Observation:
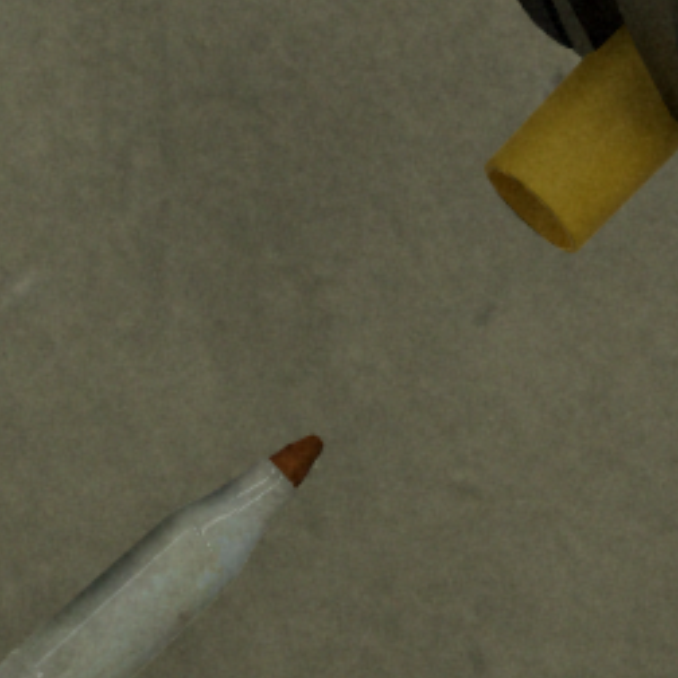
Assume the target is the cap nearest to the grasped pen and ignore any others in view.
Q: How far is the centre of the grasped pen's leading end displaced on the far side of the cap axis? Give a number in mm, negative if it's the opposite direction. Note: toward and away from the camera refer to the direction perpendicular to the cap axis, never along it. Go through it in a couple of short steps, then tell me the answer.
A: Leading end at (320, 438), cap at (530, 209)
Gap along the axis ≈ 27.1 mm
Pushed straight in, it lands at (540, 209)
Its miss has a component of 6.7 px to the near side
Scale that way ≈ 2.54 px/mm
Offset = 6.7 / 2.54 = 2.6 mm
Final answer: -2.6
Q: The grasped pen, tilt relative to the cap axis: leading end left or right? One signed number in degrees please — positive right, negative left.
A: +4
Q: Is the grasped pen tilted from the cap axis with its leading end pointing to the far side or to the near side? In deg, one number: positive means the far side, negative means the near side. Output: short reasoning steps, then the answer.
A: If it were straight, the grasped pen would be seen about 80° from end-on
It's seen about 84° from end-on
Its tail end leans 84 - 80 = 4° to the far side, so its leading end points to the near side
Final answer: -4
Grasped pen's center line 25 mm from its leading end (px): (99, 641)
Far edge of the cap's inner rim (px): (522, 217)
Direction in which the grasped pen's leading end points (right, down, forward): [0.73, -0.67, 0.16]
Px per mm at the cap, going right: 11.8
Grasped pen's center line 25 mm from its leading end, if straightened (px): (114, 653)
